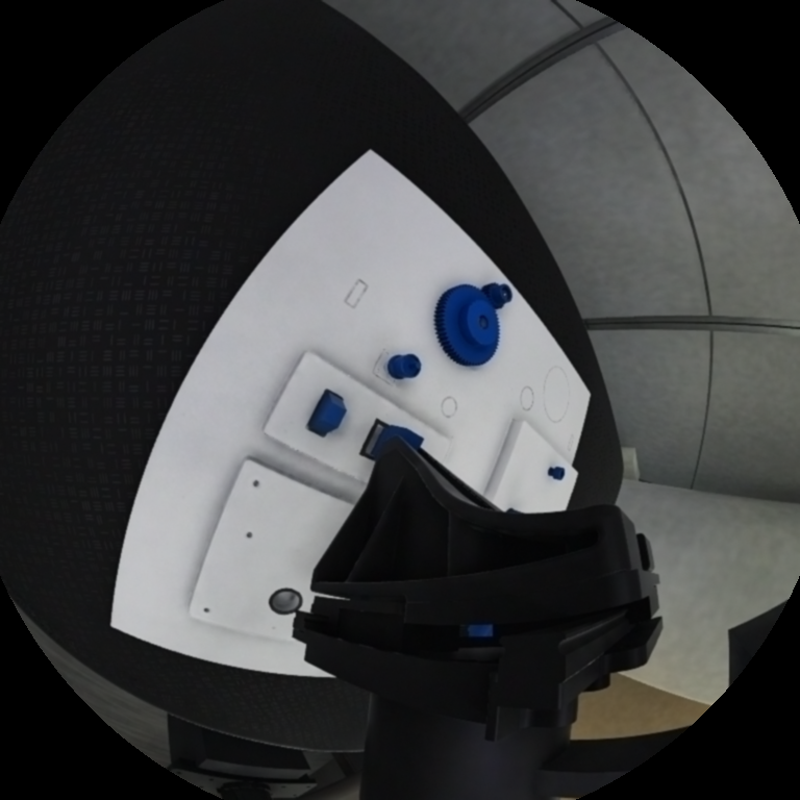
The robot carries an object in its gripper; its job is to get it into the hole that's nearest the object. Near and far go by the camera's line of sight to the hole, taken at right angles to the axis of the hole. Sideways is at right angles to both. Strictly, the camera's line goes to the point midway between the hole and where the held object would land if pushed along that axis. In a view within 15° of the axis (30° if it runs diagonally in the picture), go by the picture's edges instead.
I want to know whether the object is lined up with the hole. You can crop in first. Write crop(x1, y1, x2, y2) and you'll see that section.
crop(330, 390, 440, 500)
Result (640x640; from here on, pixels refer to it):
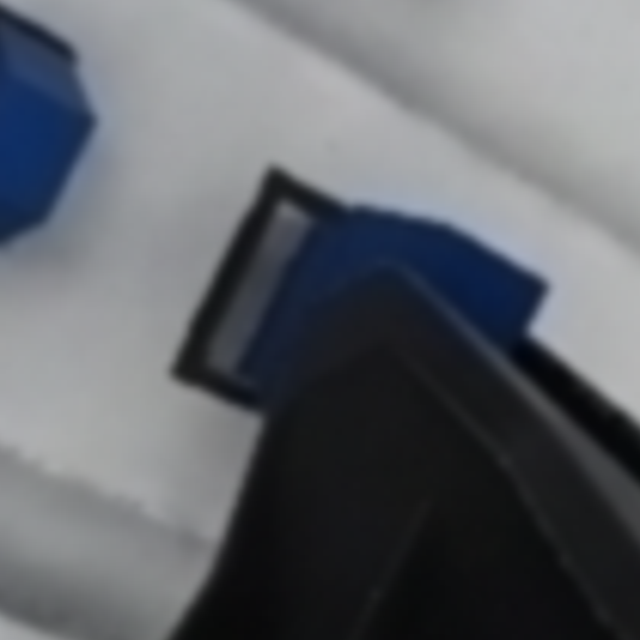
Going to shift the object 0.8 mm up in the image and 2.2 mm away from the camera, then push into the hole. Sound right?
Yes. It's already straight, so go ahead.
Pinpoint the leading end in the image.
(303, 316)
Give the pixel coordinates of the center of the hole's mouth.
(280, 300)
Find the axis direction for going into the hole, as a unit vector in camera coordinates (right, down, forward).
[-0.53, -0.03, 0.85]
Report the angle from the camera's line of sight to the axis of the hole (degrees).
29°
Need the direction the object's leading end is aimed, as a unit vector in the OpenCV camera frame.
[-0.50, -0.03, 0.87]
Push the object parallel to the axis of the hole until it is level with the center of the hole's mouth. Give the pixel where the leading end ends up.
(259, 301)
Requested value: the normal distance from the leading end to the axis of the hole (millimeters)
2.3 mm
